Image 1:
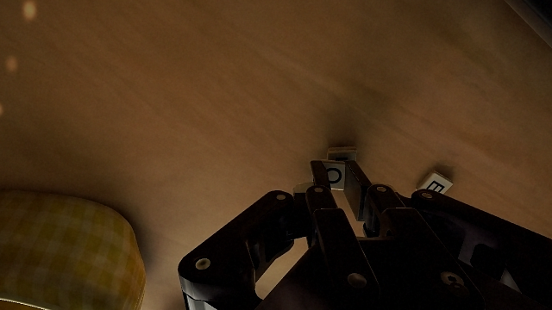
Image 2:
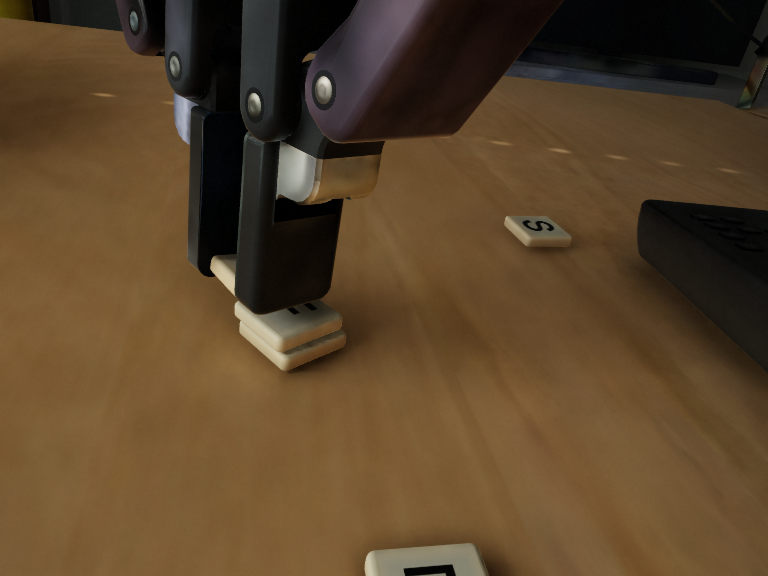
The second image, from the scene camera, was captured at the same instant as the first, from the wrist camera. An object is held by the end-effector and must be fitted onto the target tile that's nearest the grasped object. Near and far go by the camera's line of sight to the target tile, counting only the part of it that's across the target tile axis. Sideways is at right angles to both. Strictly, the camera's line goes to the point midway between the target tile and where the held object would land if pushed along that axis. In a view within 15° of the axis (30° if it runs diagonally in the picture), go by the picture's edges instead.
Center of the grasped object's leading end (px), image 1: (331, 173)
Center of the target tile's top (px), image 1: (341, 165)
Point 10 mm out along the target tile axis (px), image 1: (345, 172)
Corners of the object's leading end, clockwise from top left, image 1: (319, 158), (348, 161), (343, 188), (315, 185)
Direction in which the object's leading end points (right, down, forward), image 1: [0.02, -0.26, 0.97]
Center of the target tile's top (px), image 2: (289, 308)
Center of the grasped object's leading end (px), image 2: (258, 282)
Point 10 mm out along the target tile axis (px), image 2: (292, 270)
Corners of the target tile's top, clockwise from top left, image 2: (231, 300), (297, 280), (345, 315), (279, 340)
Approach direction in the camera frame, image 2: [-0.14, 0.86, 0.49]
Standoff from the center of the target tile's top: 4.3 mm
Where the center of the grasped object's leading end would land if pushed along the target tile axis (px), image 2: (257, 297)
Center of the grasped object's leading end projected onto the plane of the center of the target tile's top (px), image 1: (330, 170)
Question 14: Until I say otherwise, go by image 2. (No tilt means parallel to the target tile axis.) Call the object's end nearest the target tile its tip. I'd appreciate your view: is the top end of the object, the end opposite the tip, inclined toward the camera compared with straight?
No
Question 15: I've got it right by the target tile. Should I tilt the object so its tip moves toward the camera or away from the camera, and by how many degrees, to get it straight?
Tip away from the camera, 7°
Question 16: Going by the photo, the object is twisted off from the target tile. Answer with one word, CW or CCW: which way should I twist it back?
CCW
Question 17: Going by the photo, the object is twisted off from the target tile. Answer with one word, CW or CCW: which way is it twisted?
CW
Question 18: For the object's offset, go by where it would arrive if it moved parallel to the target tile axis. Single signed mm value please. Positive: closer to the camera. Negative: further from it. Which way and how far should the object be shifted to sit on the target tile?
3.8
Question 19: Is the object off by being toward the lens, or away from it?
Away from the lens, 3.8 mm.
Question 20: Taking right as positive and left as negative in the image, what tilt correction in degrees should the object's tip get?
7°
